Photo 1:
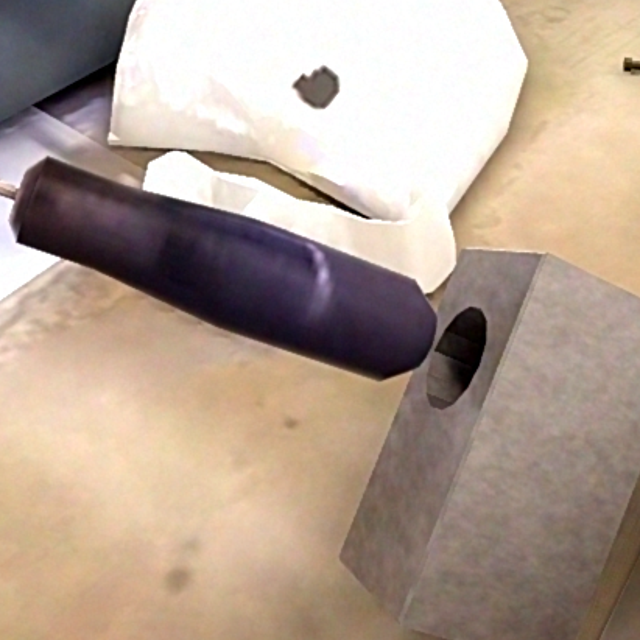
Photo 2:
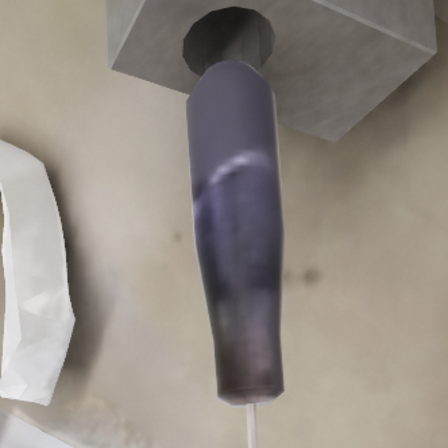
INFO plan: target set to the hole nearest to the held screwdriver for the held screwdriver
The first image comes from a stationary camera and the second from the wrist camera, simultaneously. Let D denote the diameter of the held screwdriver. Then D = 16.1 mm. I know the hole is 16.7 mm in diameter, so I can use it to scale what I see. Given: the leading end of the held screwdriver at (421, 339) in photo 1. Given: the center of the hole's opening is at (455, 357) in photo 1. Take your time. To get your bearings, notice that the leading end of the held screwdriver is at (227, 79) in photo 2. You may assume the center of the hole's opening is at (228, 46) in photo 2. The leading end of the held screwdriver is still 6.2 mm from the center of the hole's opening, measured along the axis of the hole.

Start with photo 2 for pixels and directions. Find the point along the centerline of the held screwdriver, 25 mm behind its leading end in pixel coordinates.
(237, 219)
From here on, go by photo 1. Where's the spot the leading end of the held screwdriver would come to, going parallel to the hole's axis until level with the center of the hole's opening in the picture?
(456, 354)
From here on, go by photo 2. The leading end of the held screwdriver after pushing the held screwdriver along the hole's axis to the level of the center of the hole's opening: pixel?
(226, 46)
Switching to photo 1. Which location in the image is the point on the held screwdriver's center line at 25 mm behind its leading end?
(261, 282)
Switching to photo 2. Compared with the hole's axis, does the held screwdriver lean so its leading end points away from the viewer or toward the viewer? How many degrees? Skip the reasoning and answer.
3.4° toward
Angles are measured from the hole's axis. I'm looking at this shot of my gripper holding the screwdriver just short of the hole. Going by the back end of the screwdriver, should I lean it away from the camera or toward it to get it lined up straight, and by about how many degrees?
Toward the camera, 3.4°
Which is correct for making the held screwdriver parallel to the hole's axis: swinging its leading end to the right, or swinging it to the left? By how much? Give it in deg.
0.9° right
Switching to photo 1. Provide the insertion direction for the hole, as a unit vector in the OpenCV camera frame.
[0.85, 0.36, 0.39]
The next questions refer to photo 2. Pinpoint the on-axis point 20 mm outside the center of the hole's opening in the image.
(234, 155)
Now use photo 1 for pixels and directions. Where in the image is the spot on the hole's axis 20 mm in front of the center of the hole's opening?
(337, 308)
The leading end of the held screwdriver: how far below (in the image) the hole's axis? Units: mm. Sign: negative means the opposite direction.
-0.5
